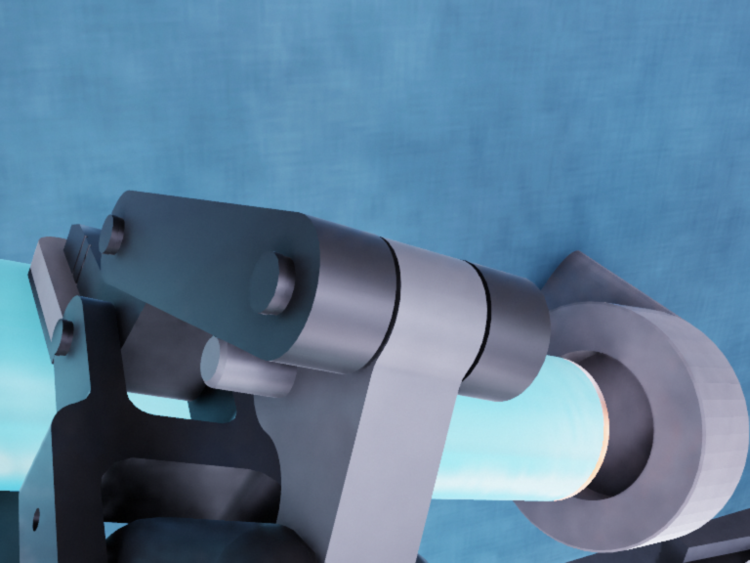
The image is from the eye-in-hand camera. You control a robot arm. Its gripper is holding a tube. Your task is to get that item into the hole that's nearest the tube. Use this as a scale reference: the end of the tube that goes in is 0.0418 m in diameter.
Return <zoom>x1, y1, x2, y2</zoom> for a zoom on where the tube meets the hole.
<zoom>400, 230, 720, 550</zoom>
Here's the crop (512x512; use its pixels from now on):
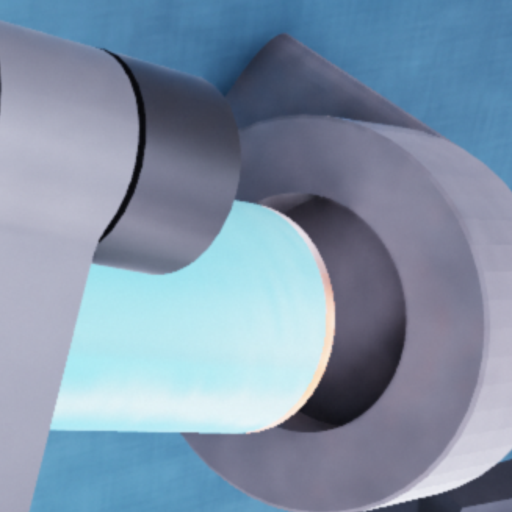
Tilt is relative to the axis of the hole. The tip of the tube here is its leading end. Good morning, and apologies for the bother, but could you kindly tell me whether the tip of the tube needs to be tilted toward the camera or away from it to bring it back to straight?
Away
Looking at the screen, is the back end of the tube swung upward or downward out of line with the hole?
upward
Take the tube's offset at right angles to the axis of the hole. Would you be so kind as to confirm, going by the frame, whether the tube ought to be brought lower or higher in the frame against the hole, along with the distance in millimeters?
Higher, 0.6 mm
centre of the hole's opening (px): (296, 311)
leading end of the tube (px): (241, 316)
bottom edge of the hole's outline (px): (305, 432)
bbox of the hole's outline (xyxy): [198, 192, 406, 432]
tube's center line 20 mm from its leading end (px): (167, 309)
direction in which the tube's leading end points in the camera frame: [0.77, 0.17, 0.61]
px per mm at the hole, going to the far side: 4.5
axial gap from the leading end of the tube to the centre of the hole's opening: 18.3 mm
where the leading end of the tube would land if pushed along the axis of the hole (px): (295, 314)
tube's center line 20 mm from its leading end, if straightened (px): (176, 319)
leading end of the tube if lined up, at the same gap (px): (242, 313)
